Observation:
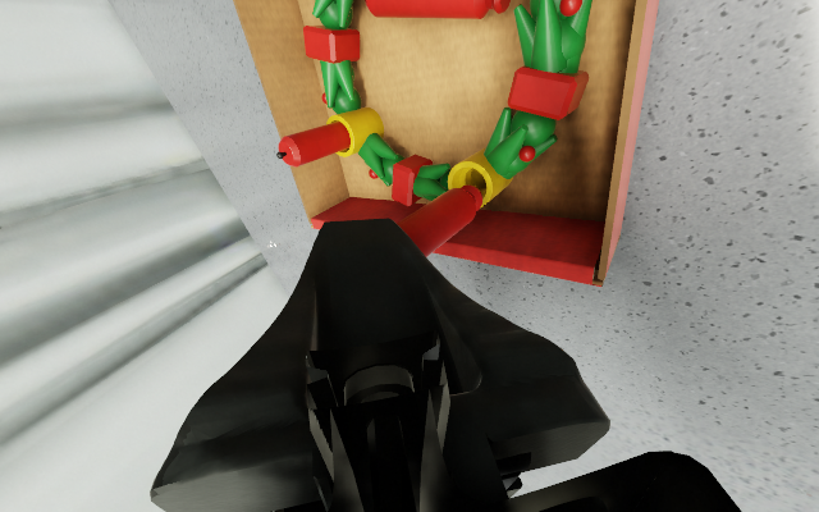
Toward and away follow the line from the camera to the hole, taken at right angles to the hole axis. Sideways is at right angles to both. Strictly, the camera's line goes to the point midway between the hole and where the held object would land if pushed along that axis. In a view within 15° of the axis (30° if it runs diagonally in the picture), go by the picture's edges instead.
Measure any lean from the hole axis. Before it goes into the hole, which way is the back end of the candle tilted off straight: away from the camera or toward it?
The back end is tilted 3° away from the camera.
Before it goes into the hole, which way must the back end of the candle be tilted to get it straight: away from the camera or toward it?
The back end must be tilted 3° toward the camera.
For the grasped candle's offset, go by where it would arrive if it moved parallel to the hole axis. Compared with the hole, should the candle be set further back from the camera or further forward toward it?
Further back
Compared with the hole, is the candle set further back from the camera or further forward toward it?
Further forward
